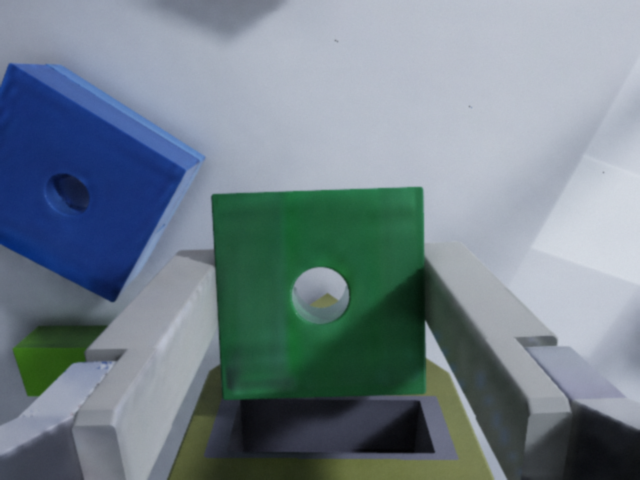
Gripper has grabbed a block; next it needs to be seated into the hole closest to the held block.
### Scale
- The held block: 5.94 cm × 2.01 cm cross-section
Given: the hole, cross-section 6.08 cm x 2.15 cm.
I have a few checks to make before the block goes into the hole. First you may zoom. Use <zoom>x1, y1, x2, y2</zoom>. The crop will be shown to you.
<zoom>180, 100, 560, 480</zoom>
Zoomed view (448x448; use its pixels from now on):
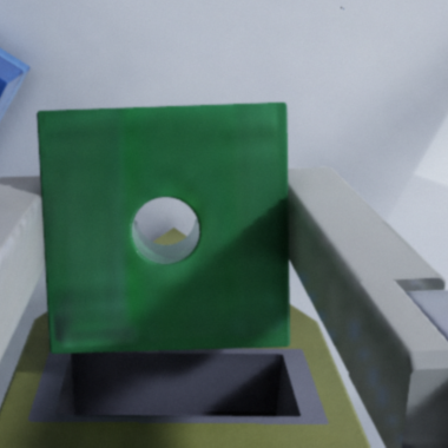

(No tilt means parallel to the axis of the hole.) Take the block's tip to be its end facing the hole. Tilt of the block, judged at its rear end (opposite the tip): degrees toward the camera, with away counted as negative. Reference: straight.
-16°

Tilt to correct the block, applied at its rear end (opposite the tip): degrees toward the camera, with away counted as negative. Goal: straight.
16°

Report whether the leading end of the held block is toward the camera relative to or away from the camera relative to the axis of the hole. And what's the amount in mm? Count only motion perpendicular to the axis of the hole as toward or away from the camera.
away, 4.4 mm

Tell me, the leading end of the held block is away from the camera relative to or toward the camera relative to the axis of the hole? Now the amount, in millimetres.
away, 4.4 mm

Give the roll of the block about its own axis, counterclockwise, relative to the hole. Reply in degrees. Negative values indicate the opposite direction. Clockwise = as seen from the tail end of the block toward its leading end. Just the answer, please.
0

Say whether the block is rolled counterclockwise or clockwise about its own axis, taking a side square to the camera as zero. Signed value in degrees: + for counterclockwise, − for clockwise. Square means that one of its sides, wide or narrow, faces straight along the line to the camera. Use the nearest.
-1
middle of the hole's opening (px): [177, 382]
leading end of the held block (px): [169, 333]
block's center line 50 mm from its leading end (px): [163, 146]
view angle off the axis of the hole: 45°
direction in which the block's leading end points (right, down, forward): [0.03, 1.00, 0.08]
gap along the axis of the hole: 12.2 mm
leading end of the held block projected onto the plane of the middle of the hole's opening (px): [169, 369]
